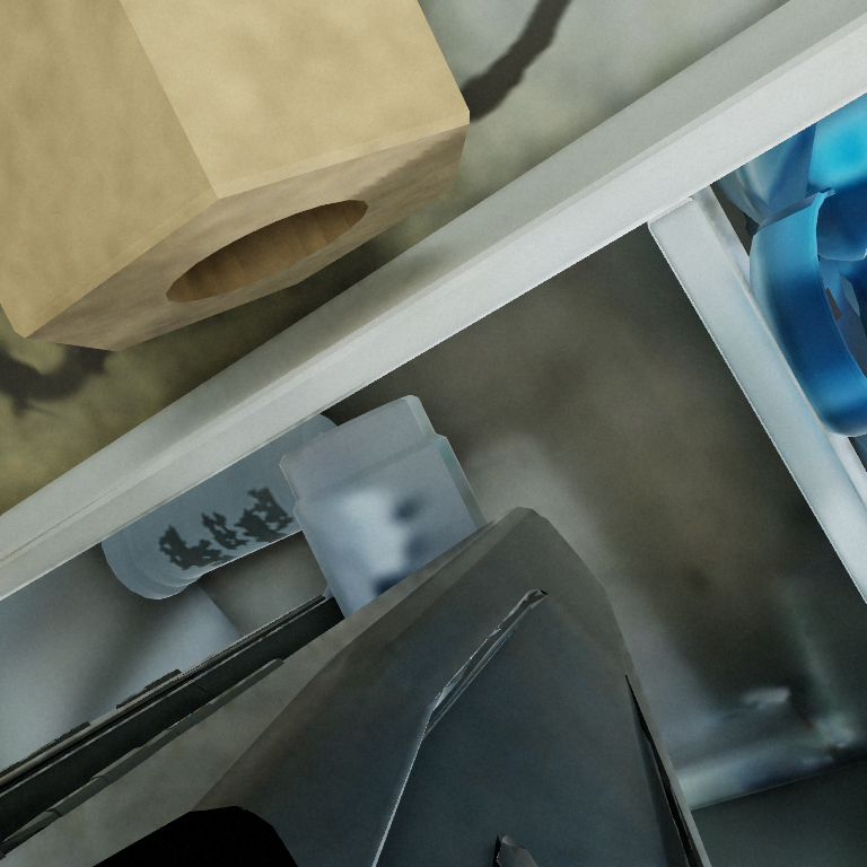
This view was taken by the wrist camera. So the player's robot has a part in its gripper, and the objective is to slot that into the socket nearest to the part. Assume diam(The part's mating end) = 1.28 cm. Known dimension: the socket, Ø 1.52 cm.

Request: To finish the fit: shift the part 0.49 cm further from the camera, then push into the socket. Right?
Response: No. That move goes the wrong way. Swing the part's rear end 3° further from the camera, pivoting on its leading end. Move the part 0.49 cm nearer to the camera. Then push it straight in.
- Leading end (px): (346, 426)
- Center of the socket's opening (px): (269, 253)
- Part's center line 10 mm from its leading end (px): (405, 545)
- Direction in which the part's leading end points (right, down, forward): [-0.44, -0.90, 0.00]
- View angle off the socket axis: 78°
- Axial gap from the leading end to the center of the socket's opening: 1.31 cm
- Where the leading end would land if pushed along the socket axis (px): (268, 268)
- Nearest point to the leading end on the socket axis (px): (353, 423)
